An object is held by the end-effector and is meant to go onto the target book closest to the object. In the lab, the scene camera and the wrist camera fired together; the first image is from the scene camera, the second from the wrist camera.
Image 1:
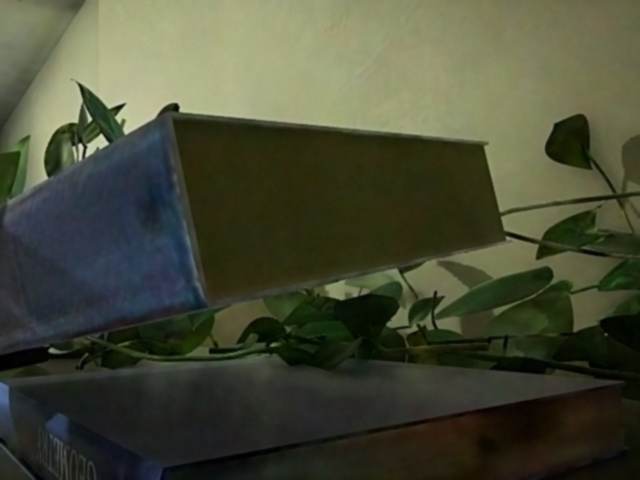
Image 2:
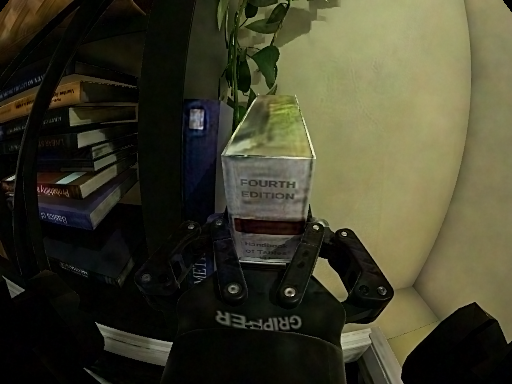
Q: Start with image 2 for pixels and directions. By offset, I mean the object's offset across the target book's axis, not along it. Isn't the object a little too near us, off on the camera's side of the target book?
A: Yes

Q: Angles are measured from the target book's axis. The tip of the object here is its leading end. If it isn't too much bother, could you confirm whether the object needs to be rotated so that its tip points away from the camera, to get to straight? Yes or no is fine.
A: No

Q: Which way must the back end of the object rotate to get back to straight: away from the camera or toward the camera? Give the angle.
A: Away from the camera, 11°
